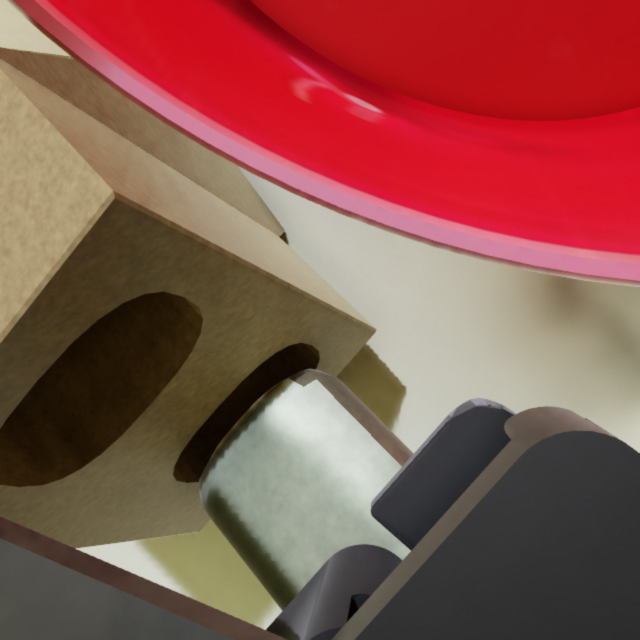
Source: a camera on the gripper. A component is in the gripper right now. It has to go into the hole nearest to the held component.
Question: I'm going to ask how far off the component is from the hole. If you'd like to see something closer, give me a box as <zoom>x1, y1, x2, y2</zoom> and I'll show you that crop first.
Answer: <zoom>120, 320, 400, 600</zoom>
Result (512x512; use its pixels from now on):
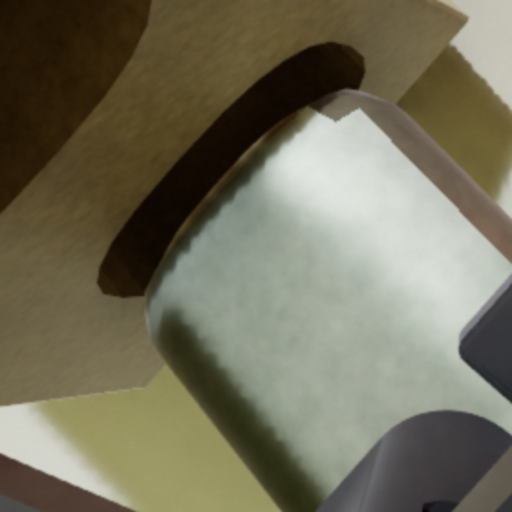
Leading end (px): [247, 189]
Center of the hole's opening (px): [235, 173]
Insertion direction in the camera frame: [-0.64, -0.64, 0.43]
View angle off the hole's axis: 66°
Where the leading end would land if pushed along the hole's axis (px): [243, 184]
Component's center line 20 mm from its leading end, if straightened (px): [339, 296]
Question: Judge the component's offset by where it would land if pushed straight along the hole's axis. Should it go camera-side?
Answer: Yes.
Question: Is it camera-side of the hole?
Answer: No.
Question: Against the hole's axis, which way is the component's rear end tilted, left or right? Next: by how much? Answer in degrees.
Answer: 1° right
